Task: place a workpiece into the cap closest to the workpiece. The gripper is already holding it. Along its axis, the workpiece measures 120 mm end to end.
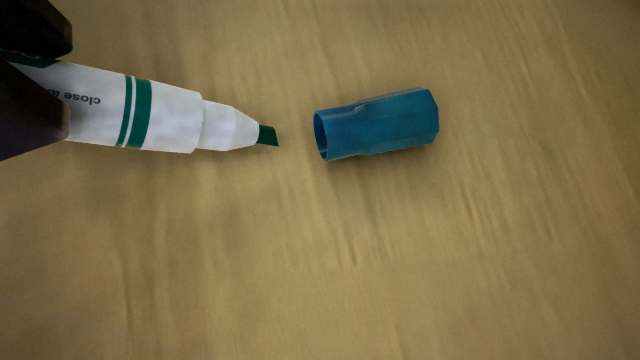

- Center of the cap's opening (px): (320, 136)
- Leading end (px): (278, 140)
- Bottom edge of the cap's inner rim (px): (324, 158)
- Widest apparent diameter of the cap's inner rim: 46 px
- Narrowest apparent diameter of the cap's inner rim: 10 px
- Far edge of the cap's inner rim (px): (315, 137)
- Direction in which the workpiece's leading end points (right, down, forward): [0.86, 0.11, 0.50]
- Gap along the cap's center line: 11.7 mm
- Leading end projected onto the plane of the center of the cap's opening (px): (318, 132)
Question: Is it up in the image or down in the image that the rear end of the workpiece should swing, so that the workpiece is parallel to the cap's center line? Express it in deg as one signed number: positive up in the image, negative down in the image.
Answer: -19
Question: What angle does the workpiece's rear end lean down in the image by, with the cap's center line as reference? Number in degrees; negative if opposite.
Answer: -19
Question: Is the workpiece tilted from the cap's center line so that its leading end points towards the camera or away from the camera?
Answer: Away
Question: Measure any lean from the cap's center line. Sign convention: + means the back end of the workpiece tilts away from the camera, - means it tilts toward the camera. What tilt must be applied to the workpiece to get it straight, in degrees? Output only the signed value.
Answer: +18
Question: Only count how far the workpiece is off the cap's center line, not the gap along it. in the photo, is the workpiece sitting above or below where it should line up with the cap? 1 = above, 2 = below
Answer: 1
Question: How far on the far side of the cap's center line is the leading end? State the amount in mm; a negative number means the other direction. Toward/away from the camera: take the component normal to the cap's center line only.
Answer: 1.1
